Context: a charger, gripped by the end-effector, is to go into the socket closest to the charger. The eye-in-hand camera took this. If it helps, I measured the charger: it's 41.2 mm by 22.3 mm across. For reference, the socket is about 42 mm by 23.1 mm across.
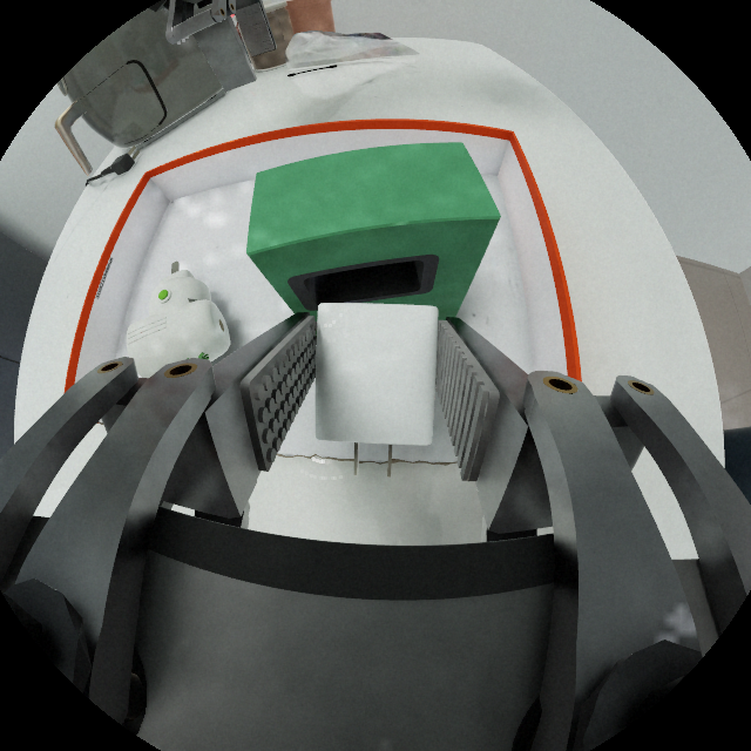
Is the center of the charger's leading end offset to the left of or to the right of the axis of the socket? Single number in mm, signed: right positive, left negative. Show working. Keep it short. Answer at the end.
Leading end at (378, 308), socket at (365, 284)
Gap along the axis ≈ 8.7 mm
Pushed straight in, it lands at (375, 287)
Its miss has a component of 9.2 px right
Scale that way ≈ 2.69 px/mm
Offset = 9.2 / 2.69 = 3.4 mm
Answer: 3.4
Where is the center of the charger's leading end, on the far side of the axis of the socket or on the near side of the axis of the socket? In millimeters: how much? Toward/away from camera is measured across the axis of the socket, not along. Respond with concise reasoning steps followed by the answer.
Leading end at (378, 308), socket at (365, 284)
Gap along the axis ≈ 8.7 mm
Pushed straight in, it lands at (375, 287)
Its miss has a component of 4.7 px to the far side
Scale that way ≈ 1.29 px/mm
Offset = 4.7 / 1.29 = 3.6 mm
Answer: 3.6 mm to the far side
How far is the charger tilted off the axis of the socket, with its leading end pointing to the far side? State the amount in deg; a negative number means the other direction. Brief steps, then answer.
If it were straight, the charger would be seen about 65° from end-on
It's seen about 80° from end-on
Its back end leans 80 - 65 = 15° to the far side, so its leading end points to the near side
Answer: -15
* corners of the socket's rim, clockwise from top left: (301, 279), (424, 259), (420, 291), (317, 307)
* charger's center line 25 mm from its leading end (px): (376, 376)
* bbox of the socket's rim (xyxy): [301, 259, 424, 307]
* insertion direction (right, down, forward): [-0.14, -0.97, 0.21]
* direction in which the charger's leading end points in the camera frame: [0.04, -1.00, -0.06]
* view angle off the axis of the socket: 60 degrees
